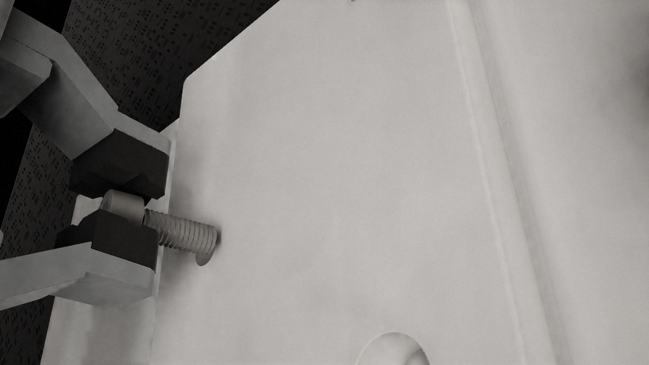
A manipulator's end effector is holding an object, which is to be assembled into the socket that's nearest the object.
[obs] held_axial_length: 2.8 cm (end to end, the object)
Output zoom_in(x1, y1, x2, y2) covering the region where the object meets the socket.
zoom_in(100, 130, 280, 310)
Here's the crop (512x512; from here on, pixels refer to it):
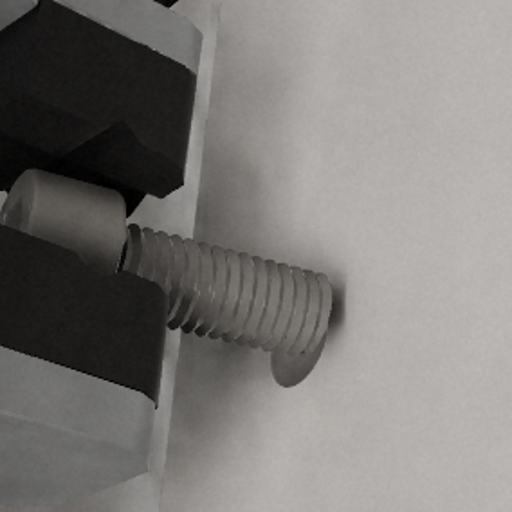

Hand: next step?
Tilt the object's rear end 5° toward the top of the picture and 9° toward the viewer, pivoting on its leading end. Move the object 2.5 mm toward the bottom of the picture and 4.4 mm away from the viewer. Then push it straight in.

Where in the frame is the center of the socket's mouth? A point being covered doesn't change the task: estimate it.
(297, 340)

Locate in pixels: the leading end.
(311, 316)

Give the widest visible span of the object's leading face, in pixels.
89

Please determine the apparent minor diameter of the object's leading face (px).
34

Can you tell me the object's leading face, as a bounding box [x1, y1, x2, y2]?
[291, 273, 332, 359]

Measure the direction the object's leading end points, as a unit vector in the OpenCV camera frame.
[0.81, 0.28, 0.52]

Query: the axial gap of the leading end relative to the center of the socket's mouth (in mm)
2.2

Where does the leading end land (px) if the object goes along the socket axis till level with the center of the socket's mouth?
(330, 322)
